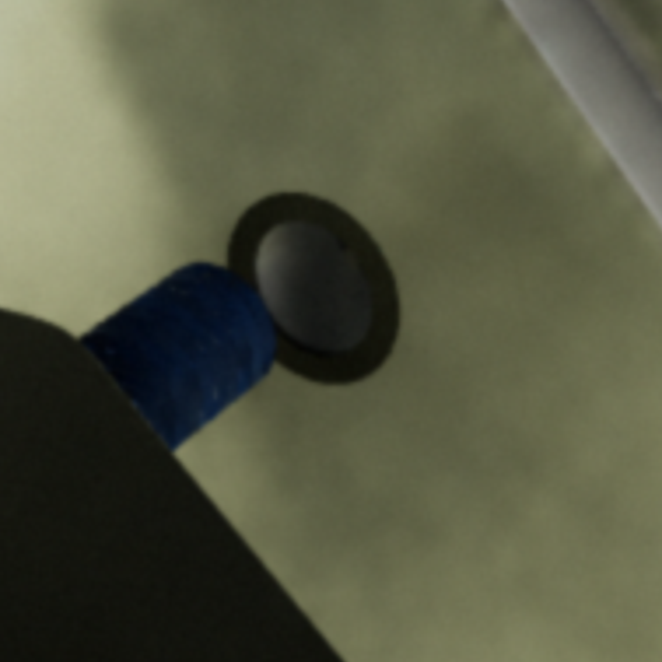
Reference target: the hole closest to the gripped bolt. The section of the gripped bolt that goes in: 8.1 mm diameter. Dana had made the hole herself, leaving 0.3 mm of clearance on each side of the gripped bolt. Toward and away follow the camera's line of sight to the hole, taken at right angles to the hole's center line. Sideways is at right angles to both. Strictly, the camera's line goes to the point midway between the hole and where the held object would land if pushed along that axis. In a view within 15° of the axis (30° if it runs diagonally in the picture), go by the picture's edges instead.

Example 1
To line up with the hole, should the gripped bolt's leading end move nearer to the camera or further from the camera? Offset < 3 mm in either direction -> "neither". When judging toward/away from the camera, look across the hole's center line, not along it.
neither

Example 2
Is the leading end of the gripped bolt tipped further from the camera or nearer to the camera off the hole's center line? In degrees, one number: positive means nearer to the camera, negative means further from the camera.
-0.8
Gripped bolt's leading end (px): (218, 324)
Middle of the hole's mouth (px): (310, 289)
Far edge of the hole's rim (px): (267, 322)
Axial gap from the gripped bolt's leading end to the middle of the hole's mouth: 8.3 mm
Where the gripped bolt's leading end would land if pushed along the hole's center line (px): (291, 269)
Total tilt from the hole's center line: 0.8 degrees
